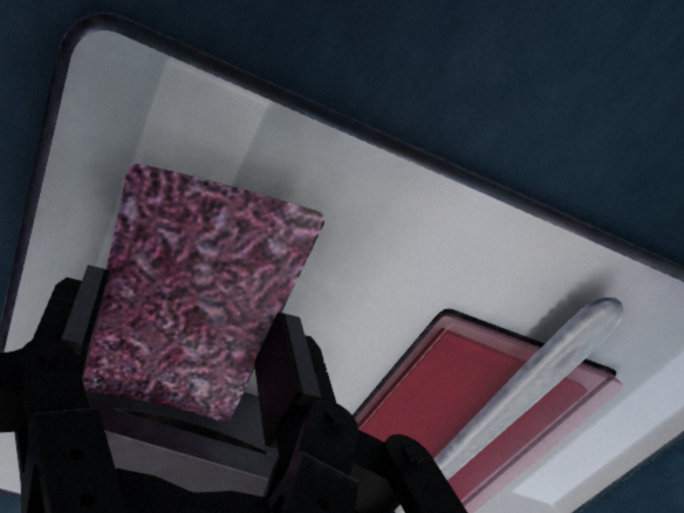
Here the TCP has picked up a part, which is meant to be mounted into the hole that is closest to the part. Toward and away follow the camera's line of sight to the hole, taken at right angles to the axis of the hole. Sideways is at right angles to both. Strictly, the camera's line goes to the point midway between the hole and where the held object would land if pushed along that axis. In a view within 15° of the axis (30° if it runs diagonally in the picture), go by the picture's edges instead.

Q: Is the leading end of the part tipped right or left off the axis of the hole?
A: right

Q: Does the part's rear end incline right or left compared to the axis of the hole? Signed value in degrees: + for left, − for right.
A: 5

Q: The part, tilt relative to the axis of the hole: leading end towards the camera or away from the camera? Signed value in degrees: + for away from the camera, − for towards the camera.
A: 4

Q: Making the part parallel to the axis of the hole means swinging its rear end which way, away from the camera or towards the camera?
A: away

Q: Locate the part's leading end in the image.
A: (155, 405)

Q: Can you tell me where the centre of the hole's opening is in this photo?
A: (196, 429)

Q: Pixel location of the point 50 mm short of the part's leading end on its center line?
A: (194, 294)

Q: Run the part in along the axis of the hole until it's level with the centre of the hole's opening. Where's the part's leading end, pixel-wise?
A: (152, 411)
